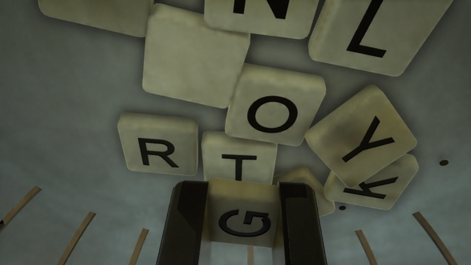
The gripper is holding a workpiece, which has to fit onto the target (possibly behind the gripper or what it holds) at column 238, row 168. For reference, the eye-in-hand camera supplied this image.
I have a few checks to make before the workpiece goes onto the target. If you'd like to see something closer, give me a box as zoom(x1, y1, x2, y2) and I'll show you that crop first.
zoom(170, 90, 340, 260)
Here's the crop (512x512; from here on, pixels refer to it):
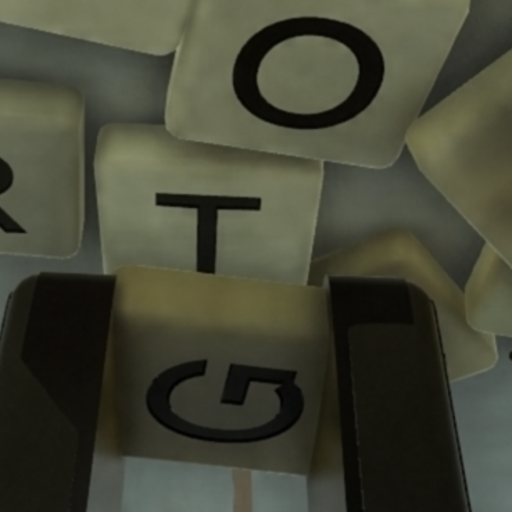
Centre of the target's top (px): (206, 236)
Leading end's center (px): (223, 351)
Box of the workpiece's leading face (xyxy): [93, 257, 373, 431]
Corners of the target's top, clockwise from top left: (90, 159), (327, 171), (306, 302), (102, 292)
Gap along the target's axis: 12.6 mm
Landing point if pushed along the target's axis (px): (228, 221)

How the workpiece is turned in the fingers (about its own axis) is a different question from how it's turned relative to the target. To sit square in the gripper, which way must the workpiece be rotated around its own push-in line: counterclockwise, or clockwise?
It must be rotated counterclockwise, by 7 degrees.

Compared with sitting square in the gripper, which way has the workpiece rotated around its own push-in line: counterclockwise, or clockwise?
It has rotated clockwise, by 7 degrees.

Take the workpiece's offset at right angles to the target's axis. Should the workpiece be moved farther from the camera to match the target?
Yes

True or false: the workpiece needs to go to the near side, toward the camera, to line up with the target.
False

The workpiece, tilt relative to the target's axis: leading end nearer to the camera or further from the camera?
Further

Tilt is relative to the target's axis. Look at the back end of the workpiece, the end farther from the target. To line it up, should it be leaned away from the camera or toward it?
Away

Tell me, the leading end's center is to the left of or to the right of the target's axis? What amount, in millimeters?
Right, 1.9 mm

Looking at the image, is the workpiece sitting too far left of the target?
No

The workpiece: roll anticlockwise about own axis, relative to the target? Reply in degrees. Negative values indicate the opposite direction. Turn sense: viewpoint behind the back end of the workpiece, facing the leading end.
-7

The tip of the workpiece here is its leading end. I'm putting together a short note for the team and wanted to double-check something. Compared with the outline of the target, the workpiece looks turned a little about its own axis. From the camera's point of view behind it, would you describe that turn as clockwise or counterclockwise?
Clockwise

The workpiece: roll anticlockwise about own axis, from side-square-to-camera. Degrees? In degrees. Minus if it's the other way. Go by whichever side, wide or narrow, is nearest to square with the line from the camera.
-8
